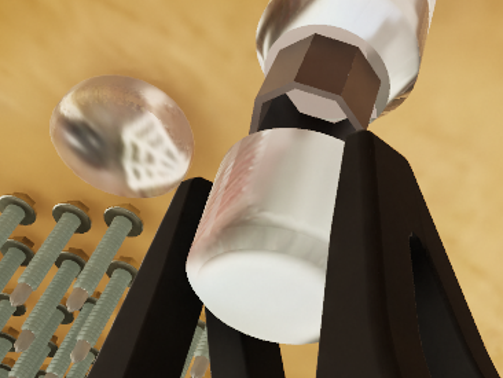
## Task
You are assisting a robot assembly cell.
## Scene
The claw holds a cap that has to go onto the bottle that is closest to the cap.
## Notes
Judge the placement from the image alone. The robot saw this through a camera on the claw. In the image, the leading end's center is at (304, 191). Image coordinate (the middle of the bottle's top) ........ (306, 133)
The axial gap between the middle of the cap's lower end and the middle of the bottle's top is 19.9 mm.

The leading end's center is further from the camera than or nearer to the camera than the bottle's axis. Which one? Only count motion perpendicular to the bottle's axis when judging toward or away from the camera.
Nearer

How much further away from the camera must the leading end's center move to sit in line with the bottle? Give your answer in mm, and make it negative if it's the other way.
5.7

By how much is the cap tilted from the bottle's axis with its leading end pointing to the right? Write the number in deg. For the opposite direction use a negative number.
-3

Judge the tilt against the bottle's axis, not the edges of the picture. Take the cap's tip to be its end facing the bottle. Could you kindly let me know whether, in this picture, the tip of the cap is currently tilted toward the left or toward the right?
The tip is tilted toward the left.

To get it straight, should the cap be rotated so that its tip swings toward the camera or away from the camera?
Away from the camera

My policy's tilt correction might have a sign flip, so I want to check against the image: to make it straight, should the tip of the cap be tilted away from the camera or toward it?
The tip should be tilted away from the camera.
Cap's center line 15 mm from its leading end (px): (283, 268)
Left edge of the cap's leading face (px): (220, 163)
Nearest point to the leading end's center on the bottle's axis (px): (276, 208)
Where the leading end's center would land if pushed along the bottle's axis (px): (331, 116)
